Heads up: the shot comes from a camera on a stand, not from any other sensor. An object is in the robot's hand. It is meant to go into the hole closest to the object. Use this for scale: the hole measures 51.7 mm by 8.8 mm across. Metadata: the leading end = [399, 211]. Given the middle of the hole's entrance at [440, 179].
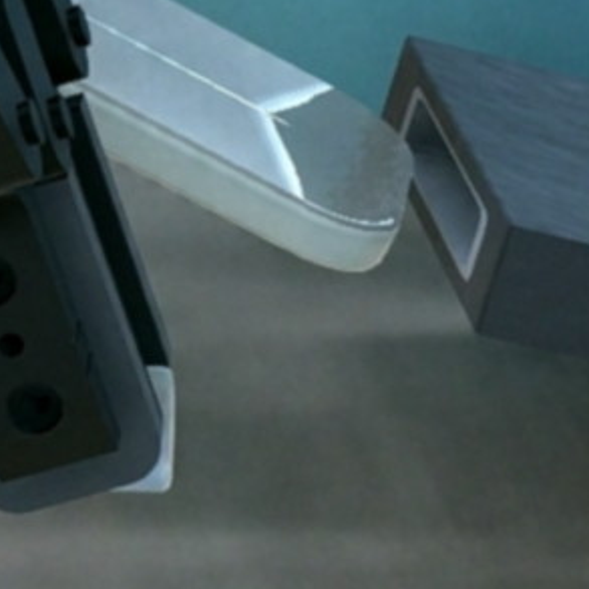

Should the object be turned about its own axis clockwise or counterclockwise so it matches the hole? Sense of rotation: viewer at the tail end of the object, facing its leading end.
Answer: counterclockwise

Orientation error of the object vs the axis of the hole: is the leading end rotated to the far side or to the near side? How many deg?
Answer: 9° to the near side

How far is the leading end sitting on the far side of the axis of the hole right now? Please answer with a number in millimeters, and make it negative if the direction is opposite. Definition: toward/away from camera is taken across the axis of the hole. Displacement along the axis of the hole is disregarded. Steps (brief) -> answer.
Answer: Leading end at [399, 211], hole at [440, 179]
Gap along the axis ≈ 7.6 mm
Pushed straight in, it lands at [450, 224]
Its miss has a component of 20.5 px to the near side
Scale that way ≈ 1.84 px/mm
Offset = 20.5 / 1.84 = 11.1 mm
So: -11.1

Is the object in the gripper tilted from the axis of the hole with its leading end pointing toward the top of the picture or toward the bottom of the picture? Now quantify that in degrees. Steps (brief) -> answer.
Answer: Leading end at [399, 211]
30 mm back along its center line: [206, 108]
If it were straight, that would be at [190, 161]
The difference has a component of 55.3 px toward the top of the picture
At about 7.35 px/mm, that's 55.3 / 7.35 = 7.5 mm
Its tail end leans asin(7.5 / 30) = 14° that way, so its leading end points toward the bottom of the picture
So: 14° down

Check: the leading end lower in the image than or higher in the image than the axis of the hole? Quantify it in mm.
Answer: 5.7 mm lower
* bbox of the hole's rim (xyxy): [401, 93, 483, 272]
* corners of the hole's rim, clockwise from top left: [419, 93], [483, 212], [463, 272], [401, 149]
